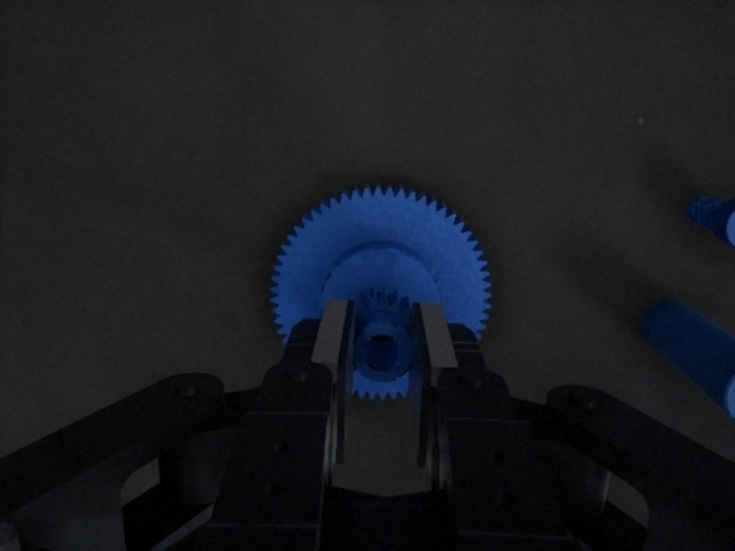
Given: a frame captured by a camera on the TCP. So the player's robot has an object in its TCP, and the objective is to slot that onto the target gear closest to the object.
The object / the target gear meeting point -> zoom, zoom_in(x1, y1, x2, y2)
zoom_in(230, 190, 510, 470)
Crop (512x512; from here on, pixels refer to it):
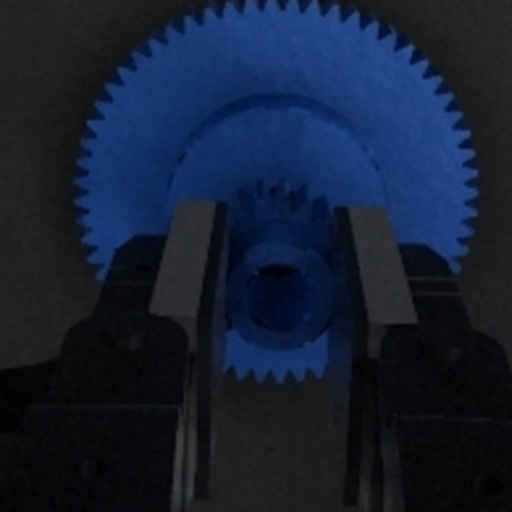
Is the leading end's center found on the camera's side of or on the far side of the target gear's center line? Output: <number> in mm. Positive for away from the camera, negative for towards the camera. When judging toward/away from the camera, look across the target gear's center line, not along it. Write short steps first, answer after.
Leading end at [277, 250], target gear at [276, 217]
Gap along the axis ≈ 1.5 mm
Pushed straight on, it lands at [277, 247]
Its miss has a component of 29.5 px away from the camera
Scale that way ≈ 6.56 px/mm
Offset = 29.5 / 6.56 = 4.5 mm
Answer: 4.5
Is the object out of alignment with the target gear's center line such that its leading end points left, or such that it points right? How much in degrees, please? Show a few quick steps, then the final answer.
Leading end at [277, 250]
20 mm back along its center line: [279, 297]
If it were straight, that would be at [278, 300]
The difference has a component of 1.3 px right
At about 7.82 px/mm, that's 1.3 / 7.82 = 0.2 mm
Its tail end leans asin(0.2 / 20) = 1° that way, so its leading end points left
Answer: 1 degree left
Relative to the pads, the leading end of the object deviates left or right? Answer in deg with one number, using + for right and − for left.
-1
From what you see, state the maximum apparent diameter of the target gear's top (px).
227
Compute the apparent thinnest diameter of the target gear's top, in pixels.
215
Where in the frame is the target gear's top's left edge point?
[162, 220]
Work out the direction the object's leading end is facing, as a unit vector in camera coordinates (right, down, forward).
[0.00, -0.23, 0.97]
